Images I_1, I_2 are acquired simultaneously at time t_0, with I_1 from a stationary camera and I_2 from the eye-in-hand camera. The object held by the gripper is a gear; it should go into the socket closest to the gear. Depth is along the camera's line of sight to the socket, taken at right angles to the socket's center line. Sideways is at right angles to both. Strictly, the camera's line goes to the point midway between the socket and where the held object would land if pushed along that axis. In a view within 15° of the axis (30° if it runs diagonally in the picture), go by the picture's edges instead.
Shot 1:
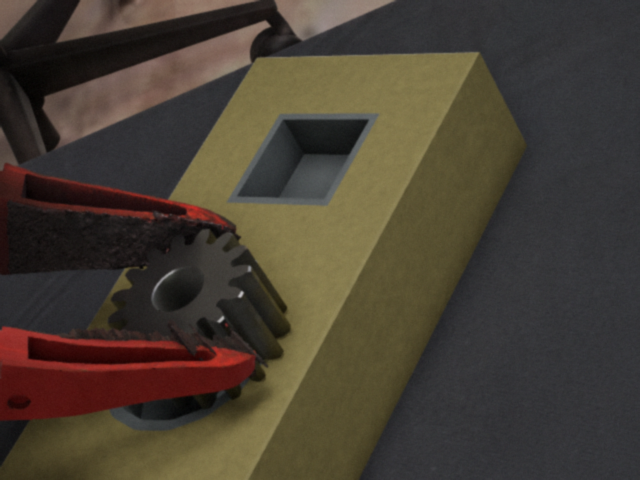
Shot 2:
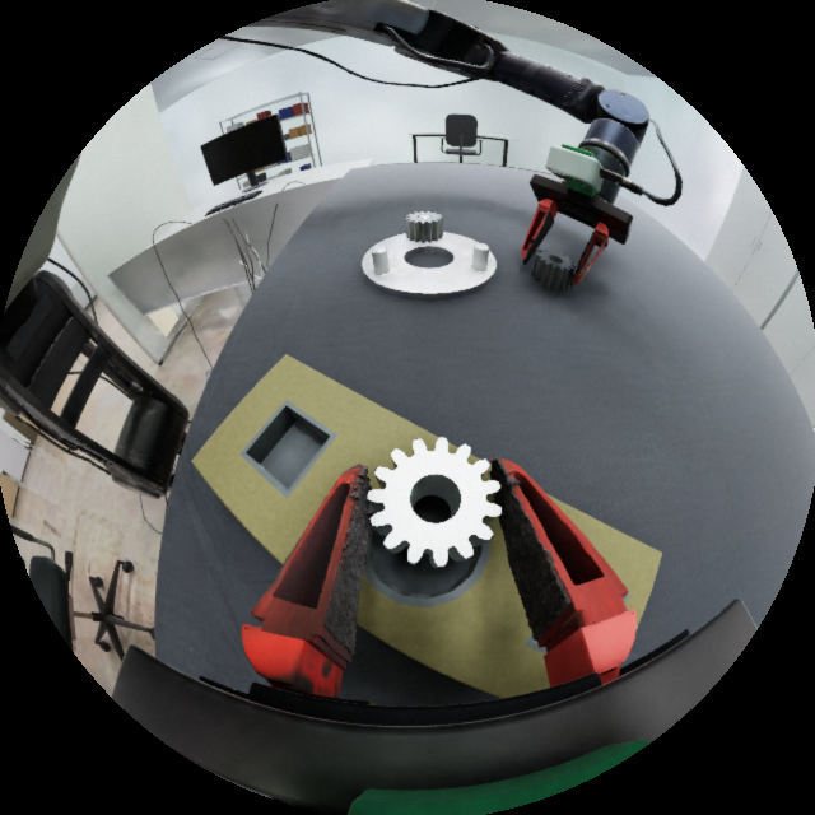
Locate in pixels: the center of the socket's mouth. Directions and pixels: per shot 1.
[187, 355]
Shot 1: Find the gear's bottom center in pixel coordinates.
[220, 348]
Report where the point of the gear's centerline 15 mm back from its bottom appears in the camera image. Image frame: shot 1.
[195, 313]
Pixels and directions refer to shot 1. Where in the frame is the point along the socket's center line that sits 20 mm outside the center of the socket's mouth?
[152, 307]
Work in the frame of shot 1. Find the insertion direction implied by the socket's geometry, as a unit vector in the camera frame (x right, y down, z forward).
[0.42, 0.67, 0.61]
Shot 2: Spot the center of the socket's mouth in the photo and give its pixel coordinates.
[423, 540]
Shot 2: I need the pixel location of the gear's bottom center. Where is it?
[431, 513]
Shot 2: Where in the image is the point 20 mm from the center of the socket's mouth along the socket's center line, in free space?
[423, 535]
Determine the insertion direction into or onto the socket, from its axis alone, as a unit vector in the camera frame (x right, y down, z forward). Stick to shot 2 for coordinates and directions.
[0.06, 0.53, 0.85]
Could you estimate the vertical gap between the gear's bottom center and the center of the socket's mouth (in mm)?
1
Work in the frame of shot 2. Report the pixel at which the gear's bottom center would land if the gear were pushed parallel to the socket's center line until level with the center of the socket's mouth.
[431, 514]
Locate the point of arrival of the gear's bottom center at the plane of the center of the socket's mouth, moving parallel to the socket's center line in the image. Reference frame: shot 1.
[222, 349]
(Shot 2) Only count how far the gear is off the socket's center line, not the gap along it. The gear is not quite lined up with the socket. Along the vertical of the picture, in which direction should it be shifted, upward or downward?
Downward
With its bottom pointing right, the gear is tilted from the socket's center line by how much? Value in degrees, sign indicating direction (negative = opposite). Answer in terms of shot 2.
-1
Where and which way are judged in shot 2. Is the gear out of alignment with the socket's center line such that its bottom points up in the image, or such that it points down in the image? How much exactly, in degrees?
0°
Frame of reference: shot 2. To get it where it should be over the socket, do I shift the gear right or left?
left
